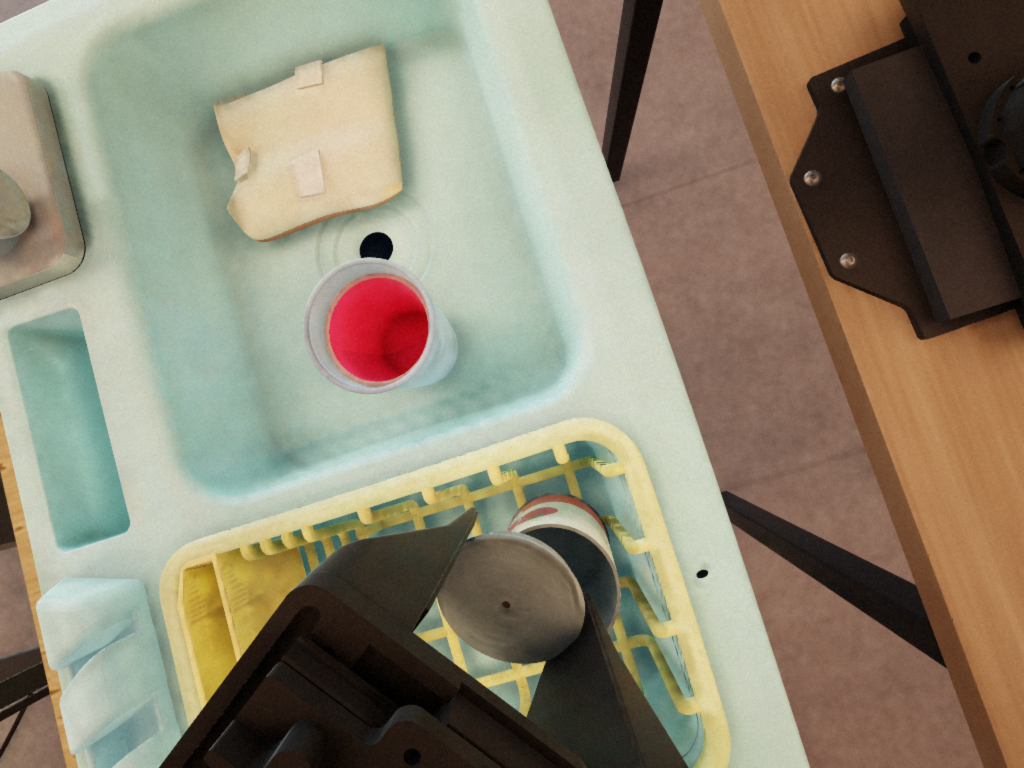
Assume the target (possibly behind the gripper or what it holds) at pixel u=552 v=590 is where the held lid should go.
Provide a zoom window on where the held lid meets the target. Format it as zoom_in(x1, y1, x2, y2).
zoom_in(310, 420, 650, 760)
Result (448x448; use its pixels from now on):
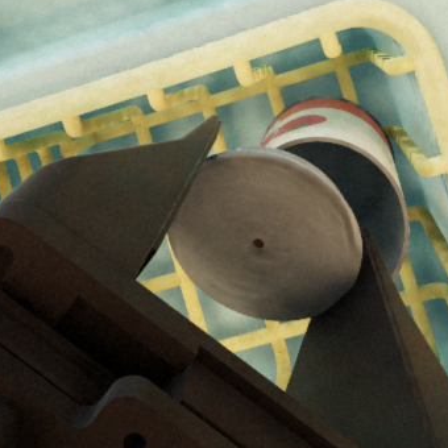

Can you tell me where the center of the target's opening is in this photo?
x=320, y=225

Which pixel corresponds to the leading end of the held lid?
x=267, y=220

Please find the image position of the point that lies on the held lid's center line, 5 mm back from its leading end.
x=262, y=235

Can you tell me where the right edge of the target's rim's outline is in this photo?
x=403, y=243

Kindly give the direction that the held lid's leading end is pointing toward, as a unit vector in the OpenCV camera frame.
[0.23, -0.29, 0.93]

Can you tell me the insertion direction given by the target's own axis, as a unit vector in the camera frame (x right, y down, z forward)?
[0.10, 0.05, 0.99]

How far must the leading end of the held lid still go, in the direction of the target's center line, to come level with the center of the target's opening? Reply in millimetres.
10.5 mm

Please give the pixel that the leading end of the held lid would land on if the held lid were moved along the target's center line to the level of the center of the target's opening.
x=271, y=205

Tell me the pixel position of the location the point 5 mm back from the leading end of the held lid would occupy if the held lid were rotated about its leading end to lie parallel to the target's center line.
x=264, y=228

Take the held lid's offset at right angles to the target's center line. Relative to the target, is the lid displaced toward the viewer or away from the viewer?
Toward the viewer

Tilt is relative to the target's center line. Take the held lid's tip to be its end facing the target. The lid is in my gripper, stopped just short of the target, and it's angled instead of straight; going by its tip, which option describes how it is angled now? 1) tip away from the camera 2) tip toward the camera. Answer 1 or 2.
2

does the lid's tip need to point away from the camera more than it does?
yes
